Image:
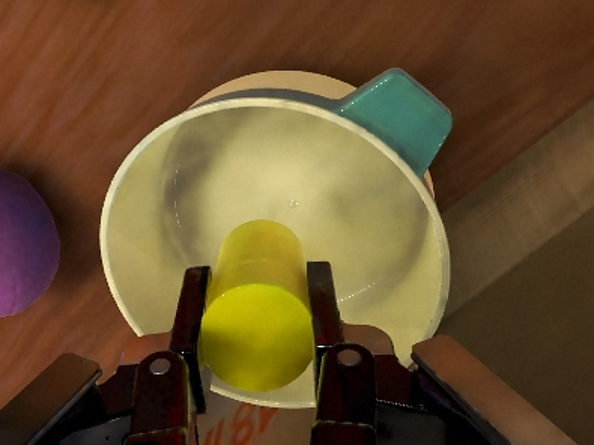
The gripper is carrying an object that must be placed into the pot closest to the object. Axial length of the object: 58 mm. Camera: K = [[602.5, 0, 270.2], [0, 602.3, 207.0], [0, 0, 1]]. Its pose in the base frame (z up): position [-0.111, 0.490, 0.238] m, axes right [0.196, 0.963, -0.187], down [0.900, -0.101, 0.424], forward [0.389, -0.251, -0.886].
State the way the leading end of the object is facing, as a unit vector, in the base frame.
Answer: [0.16, -0.21, -0.96]
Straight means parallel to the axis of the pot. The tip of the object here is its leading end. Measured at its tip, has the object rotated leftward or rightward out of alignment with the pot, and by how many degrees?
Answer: Leftward, 6°
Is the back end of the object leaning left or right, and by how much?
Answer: Right, 6°
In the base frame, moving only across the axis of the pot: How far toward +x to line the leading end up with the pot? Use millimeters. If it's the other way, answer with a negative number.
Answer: 7
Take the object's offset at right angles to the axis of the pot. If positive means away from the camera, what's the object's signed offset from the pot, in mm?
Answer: -7 mm
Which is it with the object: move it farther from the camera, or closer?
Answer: Move it farther from the camera, 7 mm.
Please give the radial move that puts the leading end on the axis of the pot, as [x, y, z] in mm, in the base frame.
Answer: [7.1, -0.8, 0.0]
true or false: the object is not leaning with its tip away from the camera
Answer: false
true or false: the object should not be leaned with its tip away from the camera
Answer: true
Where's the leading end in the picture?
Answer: [262, 260]
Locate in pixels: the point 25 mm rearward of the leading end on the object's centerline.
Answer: [260, 288]
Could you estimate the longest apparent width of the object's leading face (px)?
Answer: 86
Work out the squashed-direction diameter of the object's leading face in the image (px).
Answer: 82
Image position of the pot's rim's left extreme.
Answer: [108, 211]
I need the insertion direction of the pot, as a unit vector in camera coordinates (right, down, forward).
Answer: [0.19, -0.42, 0.89]
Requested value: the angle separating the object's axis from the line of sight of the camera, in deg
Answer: 19
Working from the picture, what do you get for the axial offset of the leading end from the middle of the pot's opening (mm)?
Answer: 4
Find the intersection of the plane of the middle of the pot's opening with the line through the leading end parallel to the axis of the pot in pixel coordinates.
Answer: [264, 254]
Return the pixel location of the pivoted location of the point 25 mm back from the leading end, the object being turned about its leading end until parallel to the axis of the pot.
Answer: [245, 302]
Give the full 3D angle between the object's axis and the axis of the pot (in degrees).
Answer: 15
